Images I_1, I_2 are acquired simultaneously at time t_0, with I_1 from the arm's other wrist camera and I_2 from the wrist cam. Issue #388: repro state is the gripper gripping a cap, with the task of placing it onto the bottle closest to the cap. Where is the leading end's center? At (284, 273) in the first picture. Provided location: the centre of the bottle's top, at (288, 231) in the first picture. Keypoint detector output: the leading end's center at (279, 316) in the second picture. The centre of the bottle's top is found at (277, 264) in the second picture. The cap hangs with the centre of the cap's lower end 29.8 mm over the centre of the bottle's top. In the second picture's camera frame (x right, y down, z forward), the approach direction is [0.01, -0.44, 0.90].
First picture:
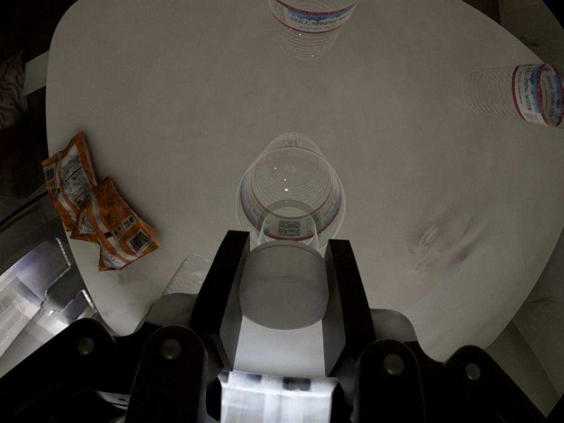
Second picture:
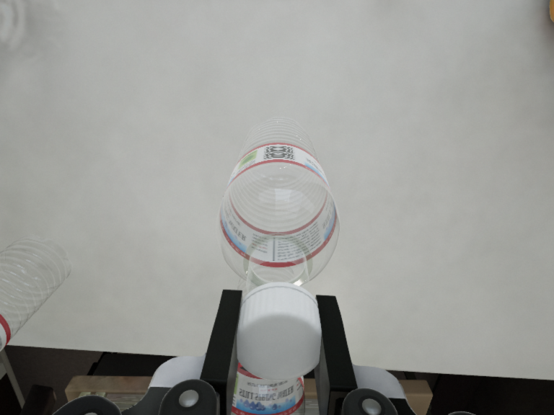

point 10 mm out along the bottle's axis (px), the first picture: (288, 243)
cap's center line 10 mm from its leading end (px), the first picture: (283, 295)
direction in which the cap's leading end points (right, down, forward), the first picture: [0.05, -0.48, 0.88]
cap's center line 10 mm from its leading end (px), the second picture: (279, 338)
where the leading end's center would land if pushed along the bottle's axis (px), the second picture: (279, 265)
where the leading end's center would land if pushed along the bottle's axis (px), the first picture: (287, 231)
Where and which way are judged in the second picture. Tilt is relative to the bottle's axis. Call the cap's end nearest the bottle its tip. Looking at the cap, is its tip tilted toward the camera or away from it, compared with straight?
away
